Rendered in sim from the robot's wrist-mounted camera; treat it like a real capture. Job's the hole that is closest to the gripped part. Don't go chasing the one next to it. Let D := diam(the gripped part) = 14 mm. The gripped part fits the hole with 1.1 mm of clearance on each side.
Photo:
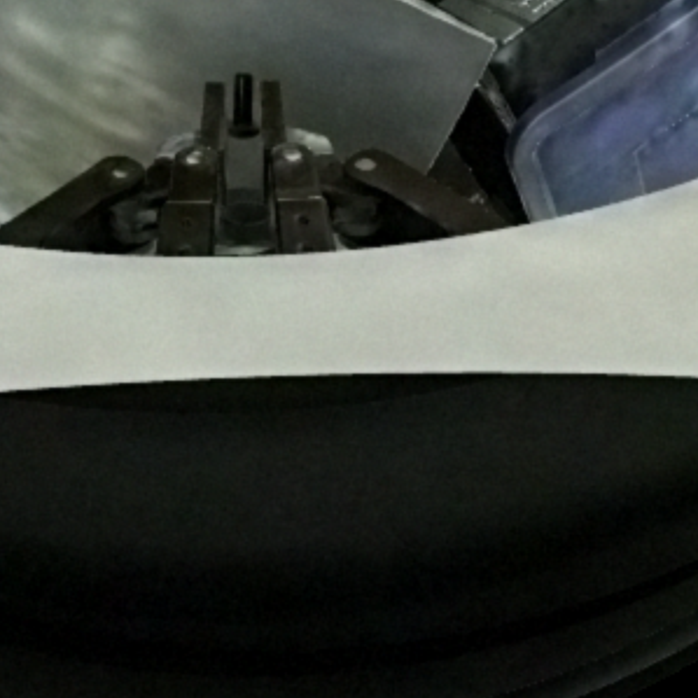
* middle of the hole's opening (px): (247, 212)
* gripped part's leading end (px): (242, 137)
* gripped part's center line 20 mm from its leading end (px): (243, 78)
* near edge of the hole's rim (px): (247, 223)
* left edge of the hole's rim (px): (224, 212)
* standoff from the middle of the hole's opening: 34 mm
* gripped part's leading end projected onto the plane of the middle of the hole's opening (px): (240, 225)
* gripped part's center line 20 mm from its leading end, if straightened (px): (243, 80)
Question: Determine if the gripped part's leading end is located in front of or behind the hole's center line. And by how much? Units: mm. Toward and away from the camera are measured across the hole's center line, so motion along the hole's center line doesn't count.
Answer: in front, 10 mm
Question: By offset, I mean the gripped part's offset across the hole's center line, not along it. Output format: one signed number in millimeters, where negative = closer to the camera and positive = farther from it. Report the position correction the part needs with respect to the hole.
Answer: 10
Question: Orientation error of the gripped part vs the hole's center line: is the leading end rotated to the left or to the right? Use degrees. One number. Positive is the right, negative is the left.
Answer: 0
